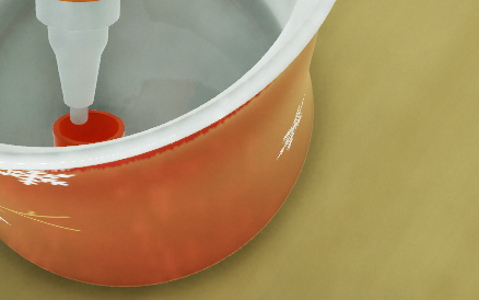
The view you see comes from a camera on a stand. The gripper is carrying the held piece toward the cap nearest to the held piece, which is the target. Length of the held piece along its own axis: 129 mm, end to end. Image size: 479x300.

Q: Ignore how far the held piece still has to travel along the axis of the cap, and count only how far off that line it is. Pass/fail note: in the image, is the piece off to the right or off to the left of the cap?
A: Off to the left
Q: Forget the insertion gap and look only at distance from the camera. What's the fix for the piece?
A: Move it toward the camera.
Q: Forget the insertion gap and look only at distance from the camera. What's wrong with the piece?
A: Too far from the camera.
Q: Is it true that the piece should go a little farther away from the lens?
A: No
